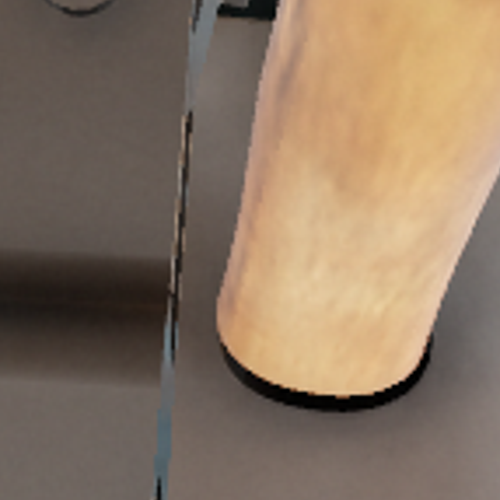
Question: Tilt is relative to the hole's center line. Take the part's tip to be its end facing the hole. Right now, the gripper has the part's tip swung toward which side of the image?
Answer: Left

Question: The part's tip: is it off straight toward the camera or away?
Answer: Away, by 5°.

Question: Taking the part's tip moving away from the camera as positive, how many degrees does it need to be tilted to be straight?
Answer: -5°
